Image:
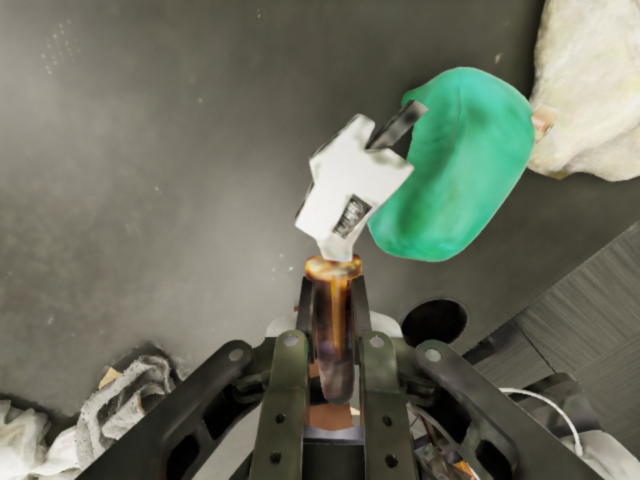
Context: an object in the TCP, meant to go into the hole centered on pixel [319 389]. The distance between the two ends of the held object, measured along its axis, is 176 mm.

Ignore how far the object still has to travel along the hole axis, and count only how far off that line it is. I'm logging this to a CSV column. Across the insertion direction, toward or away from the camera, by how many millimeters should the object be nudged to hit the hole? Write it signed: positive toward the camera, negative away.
-12.5
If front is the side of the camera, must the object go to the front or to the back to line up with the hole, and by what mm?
To the back, 12.5 mm.
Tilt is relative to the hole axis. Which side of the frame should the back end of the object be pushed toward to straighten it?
Left
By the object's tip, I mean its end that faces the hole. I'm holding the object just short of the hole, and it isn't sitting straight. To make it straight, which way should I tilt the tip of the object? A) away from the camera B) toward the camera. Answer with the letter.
B
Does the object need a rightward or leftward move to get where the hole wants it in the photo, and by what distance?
Leftward, 11.5 mm
